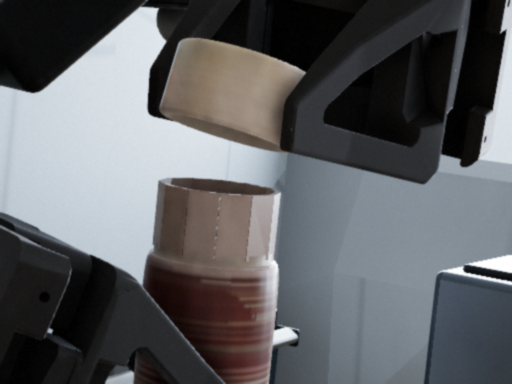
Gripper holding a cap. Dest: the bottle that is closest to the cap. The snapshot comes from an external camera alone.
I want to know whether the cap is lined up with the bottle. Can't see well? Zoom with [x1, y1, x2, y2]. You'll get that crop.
[120, 0, 350, 230]
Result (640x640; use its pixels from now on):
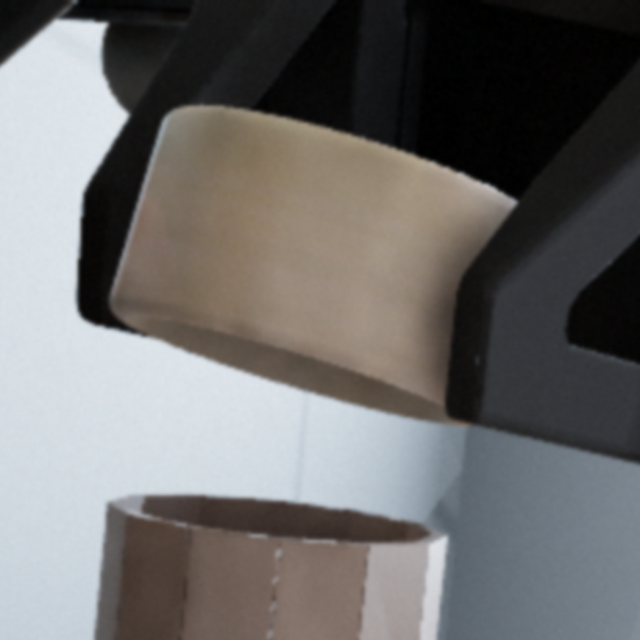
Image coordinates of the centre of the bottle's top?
(277, 517)
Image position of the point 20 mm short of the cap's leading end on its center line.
(352, 183)
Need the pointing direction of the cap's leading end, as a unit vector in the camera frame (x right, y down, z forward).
[-0.29, 0.96, -0.05]
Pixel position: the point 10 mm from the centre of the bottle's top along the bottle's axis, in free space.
(286, 418)
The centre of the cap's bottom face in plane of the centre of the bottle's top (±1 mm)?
no
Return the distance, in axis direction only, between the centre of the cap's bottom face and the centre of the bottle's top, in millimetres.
15 mm
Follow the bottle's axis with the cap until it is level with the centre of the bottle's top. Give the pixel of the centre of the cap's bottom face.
(281, 517)
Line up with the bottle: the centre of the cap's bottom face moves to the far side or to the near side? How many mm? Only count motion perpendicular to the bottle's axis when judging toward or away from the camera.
Unclear from this view: somewhere between 1 mm to the near side and 9 mm to the far side. A closer look or another angle would help.
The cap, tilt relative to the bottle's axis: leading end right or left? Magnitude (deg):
left, 11.5°
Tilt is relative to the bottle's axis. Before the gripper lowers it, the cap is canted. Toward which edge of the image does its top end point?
Right
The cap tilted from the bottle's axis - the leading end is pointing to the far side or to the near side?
near side
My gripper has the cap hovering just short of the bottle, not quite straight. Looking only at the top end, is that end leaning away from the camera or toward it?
Away from the camera.
